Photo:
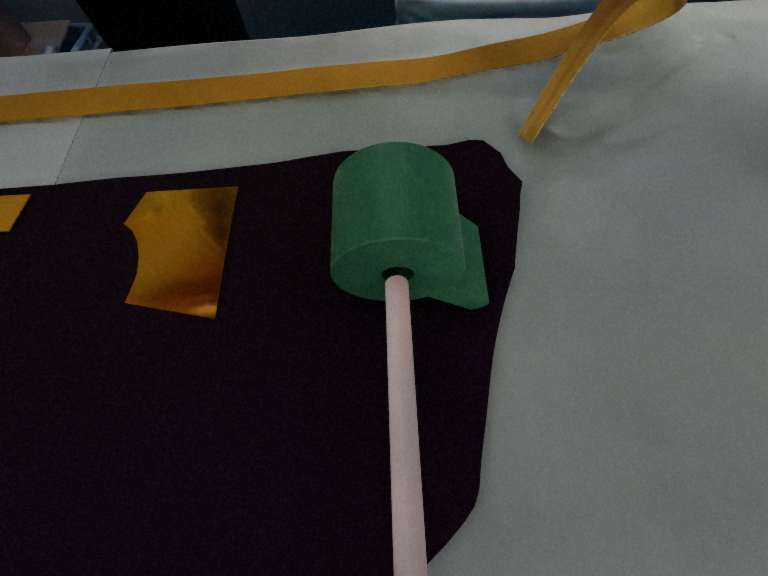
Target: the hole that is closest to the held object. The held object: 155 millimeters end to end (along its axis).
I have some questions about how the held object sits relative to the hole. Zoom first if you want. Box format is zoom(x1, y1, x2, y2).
zoom(350, 260, 450, 360)
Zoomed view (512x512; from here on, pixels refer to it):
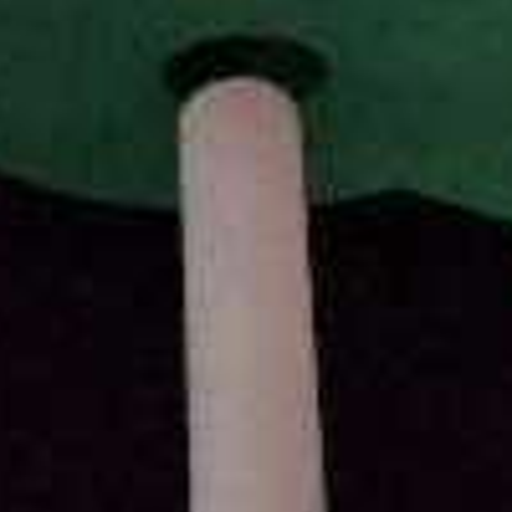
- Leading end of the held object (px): (238, 105)
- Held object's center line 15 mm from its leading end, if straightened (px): (247, 298)

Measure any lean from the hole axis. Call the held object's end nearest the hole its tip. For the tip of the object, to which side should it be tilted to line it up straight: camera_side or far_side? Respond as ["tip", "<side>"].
["tip", "camera_side"]

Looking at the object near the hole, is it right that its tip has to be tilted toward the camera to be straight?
Yes
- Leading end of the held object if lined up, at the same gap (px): (245, 104)
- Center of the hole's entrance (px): (244, 75)
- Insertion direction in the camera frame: [-0.03, -0.90, 0.43]
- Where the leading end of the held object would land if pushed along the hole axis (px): (237, 76)

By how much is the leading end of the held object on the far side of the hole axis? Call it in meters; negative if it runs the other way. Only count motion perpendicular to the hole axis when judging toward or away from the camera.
0.000
